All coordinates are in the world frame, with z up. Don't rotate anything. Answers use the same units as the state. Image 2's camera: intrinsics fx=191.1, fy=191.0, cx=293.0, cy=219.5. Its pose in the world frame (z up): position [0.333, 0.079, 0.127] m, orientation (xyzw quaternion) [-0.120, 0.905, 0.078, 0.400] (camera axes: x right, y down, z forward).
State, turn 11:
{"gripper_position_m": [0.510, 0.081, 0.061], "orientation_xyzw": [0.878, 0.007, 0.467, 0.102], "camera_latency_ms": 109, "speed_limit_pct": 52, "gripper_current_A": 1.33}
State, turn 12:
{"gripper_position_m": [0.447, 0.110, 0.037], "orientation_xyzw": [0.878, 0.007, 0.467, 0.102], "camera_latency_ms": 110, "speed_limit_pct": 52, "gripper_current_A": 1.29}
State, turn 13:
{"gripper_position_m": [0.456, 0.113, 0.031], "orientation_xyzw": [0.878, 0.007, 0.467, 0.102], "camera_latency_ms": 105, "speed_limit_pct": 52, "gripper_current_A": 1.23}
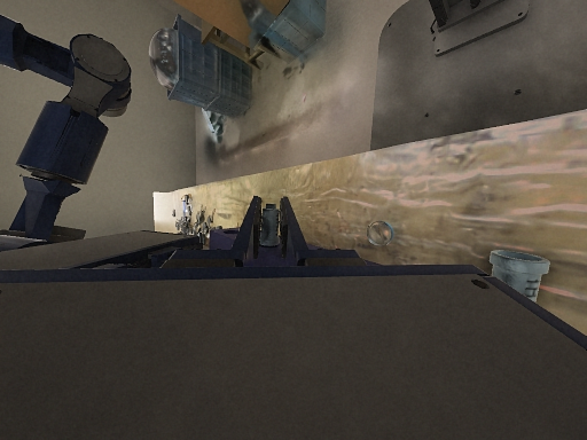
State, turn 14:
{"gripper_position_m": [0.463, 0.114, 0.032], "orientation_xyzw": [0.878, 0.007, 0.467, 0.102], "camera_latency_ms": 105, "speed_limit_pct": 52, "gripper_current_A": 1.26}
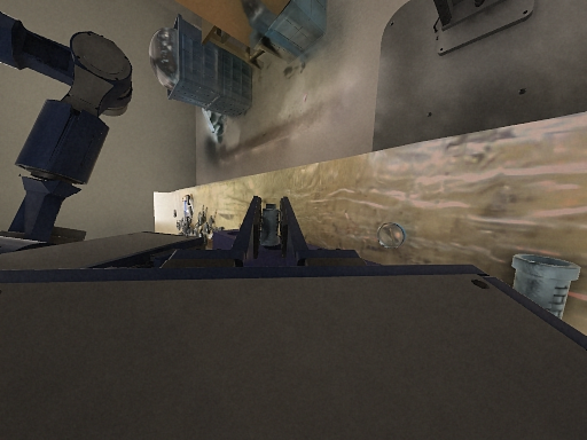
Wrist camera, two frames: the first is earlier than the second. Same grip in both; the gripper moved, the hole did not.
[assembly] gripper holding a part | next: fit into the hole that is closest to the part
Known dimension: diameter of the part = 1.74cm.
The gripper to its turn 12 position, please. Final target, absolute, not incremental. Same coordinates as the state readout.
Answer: [0.447, 0.110, 0.037]
